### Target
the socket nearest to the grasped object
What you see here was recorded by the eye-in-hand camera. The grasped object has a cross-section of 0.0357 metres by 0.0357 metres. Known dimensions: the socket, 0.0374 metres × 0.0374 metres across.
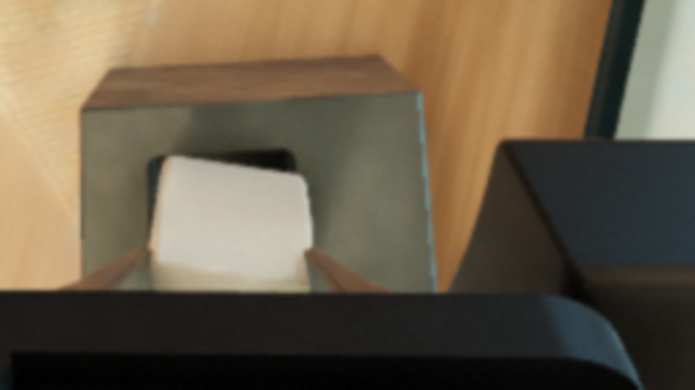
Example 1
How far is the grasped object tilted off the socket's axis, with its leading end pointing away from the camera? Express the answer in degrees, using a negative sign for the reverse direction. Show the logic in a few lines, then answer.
Leading end at (224, 242)
20 mm back along its center line: (224, 276)
If it were straight, that would be at (225, 283)
The difference has a component of 6.9 px toward the camera
At about 5.03 px/mm, that's 6.9 / 5.03 = 1.4 mm
Its back end leans asin(1.4 / 20) = 4° that way, so its leading end points away from the camera
=> 4

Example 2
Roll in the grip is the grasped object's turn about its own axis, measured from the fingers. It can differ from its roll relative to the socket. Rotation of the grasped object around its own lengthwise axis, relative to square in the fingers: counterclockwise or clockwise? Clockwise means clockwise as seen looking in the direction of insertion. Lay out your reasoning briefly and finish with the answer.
Across its leading end, its midline runs from (152, 231) to (298, 254)
Square in the fingers, that would run from (151, 242) to (298, 242)
So it's rolled about 8° clockwise
=> clockwise

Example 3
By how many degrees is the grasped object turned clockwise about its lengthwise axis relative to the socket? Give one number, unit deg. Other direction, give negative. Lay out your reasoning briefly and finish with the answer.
Across its leading end, its midline runs from (152, 231) to (298, 254)
Matched to the socket, that would run from (151, 246) to (298, 238)
So it's rolled about 11° clockwise
=> 11

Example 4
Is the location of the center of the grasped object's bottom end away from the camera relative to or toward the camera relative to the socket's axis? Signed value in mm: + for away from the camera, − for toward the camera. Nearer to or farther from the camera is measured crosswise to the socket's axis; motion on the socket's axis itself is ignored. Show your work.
Leading end at (224, 242), socket at (224, 231)
Gap along the axis ≈ 4.3 mm
Pushed straight in, it lands at (224, 235)
Its miss has a component of 3.3 px away from the camera
Scale that way ≈ 4.33 px/mm
Offset = 3.3 / 4.33 = 0.8 mm
=> 0.8
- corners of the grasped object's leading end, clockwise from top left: (164, 152), (307, 174), (288, 337), (139, 313)
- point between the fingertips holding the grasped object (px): (221, 267)
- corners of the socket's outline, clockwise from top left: (146, 156), (295, 148), (304, 309), (150, 318)
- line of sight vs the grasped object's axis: 18 degrees
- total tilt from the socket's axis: 4 degrees
